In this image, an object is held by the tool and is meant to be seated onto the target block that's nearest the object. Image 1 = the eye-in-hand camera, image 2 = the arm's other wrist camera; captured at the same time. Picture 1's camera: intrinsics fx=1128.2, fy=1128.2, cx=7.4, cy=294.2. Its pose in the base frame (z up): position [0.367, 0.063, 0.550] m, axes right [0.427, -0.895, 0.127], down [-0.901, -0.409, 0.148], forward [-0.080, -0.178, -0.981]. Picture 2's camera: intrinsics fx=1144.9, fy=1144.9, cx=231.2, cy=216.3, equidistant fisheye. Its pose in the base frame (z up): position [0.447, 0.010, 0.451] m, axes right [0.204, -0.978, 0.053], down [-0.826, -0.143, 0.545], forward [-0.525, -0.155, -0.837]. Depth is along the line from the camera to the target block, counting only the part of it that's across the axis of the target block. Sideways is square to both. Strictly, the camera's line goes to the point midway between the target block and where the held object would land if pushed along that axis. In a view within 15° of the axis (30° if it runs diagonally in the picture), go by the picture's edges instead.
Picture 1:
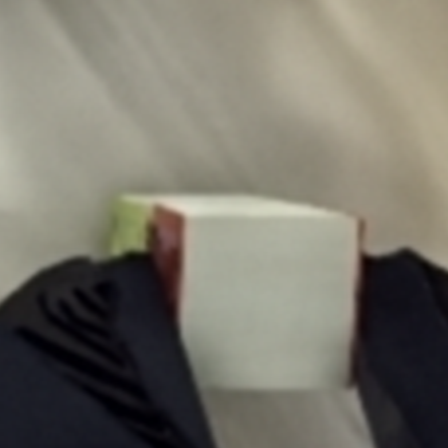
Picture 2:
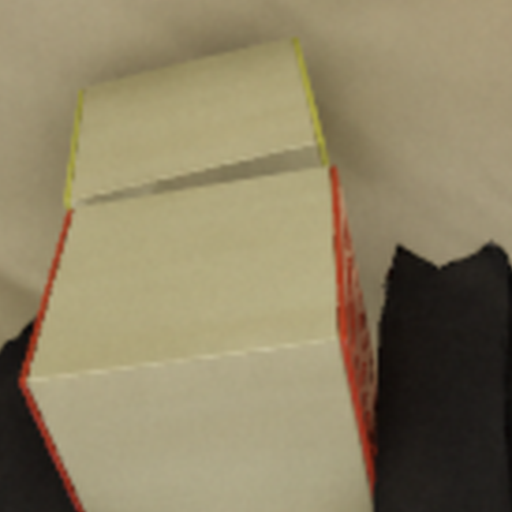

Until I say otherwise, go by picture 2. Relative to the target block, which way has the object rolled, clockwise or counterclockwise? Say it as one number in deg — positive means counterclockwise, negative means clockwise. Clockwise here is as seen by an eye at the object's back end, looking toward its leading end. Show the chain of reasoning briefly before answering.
Across its leading end, its midline runs from (103, 307) to (357, 270)
Matched to the target block, that would run from (104, 309) to (357, 268)
So it's rolled about 1° clockwise
Final answer: -1
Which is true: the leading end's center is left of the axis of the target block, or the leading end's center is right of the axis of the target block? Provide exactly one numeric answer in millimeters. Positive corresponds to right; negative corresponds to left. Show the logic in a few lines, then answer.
Leading end at (228, 289), target block at (222, 273)
Gap along the axis ≈ 3.8 mm
Pushed straight on, it lands at (226, 270)
Its miss has a component of 4.2 px right
Scale that way ≈ 8.48 px/mm
Offset = 4.2 / 8.48 = 0.5 mm
Final answer: 0.5
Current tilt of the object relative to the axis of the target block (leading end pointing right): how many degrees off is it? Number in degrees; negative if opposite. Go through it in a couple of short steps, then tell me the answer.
Leading end at (228, 289)
20 mm back along its center line: (219, 409)
If it were straight, that would be at (238, 407)
The difference has a component of 19.2 px left
At about 9.86 px/mm, that's 19.2 / 9.86 = 1.9 mm
Its back end leans asin(1.9 / 20) = 5° that way, so its leading end points right
Final answer: 5
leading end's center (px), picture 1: (228, 280)
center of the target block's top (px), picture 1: (219, 279)
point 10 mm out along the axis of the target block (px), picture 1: (236, 286)
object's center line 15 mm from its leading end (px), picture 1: (247, 291)
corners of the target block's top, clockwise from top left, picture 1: (144, 204), (298, 203), (292, 352), (141, 355)
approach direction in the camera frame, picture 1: [-0.13, -0.15, 0.98]
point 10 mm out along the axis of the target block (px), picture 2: (227, 326)
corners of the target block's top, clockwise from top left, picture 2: (61, 201), (324, 139), (368, 337), (134, 388)
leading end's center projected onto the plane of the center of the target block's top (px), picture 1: (222, 278)
